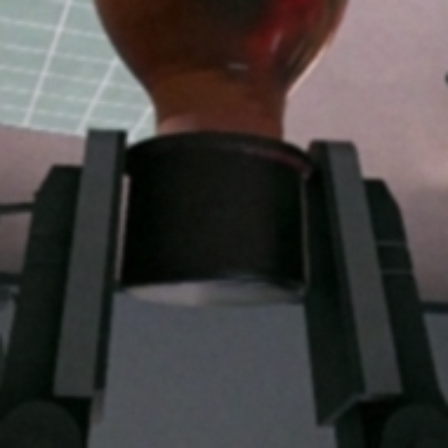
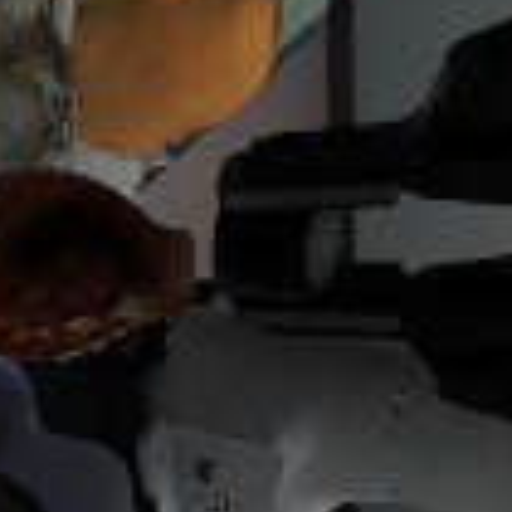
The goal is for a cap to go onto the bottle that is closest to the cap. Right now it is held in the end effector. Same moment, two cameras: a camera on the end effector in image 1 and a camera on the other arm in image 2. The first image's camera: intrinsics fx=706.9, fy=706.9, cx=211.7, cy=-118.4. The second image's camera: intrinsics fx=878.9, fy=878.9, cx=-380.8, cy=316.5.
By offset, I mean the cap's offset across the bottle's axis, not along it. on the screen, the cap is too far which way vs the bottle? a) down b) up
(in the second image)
b
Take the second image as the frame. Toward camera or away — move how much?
10.3 mm toward the camera.
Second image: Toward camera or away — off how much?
10.3 mm away from the camera.
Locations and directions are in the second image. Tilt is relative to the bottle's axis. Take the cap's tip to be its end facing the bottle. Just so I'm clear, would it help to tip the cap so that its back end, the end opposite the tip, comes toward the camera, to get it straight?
No
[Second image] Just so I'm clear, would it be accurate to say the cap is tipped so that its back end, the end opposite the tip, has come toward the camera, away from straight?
Yes
